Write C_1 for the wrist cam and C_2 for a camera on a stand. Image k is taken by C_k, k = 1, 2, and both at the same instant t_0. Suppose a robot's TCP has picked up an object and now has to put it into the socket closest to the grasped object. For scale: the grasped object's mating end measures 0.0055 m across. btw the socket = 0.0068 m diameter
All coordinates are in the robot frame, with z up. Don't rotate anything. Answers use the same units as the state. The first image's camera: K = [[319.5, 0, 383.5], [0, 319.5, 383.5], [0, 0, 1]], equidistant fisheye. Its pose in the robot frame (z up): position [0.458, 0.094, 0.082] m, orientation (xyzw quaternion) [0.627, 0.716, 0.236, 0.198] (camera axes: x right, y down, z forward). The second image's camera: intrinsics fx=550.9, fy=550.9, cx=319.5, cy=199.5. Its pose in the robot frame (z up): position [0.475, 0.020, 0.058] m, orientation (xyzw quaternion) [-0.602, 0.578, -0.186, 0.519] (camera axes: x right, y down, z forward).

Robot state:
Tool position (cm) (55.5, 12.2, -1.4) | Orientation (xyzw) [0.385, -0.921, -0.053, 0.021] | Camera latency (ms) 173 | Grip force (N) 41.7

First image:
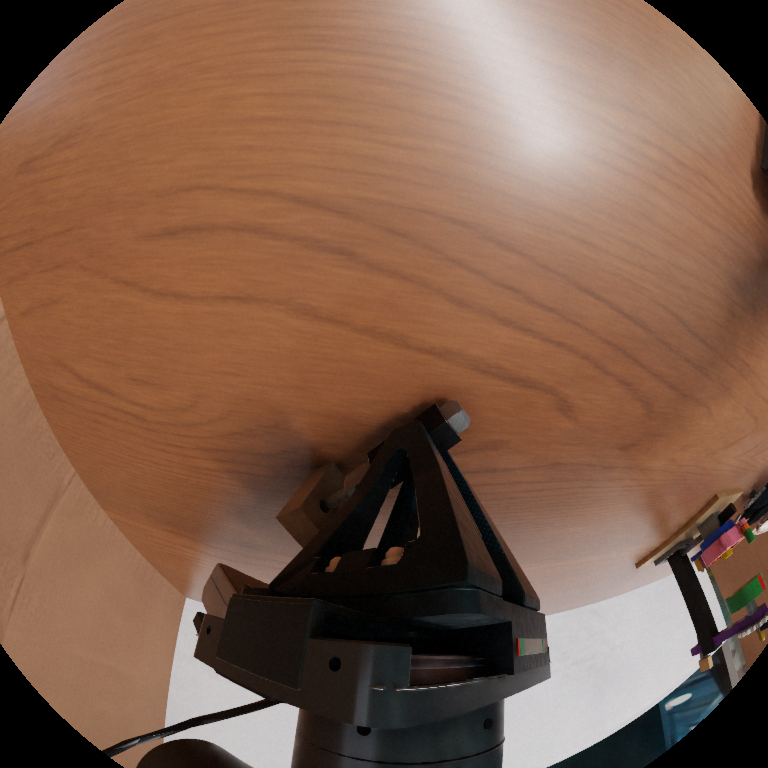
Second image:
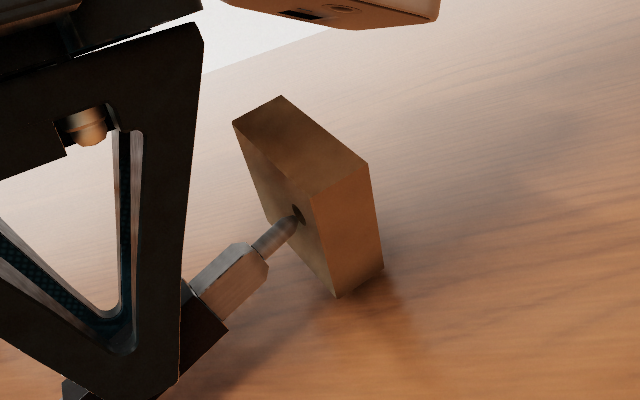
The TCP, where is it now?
(55.5, 12.2, -1.4)
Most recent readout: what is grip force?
41.7 N
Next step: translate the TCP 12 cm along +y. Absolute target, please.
(55.5, 24.2, -1.4)
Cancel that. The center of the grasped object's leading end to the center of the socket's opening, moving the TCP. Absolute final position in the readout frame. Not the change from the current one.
(55.4, 12.1, -1.3)
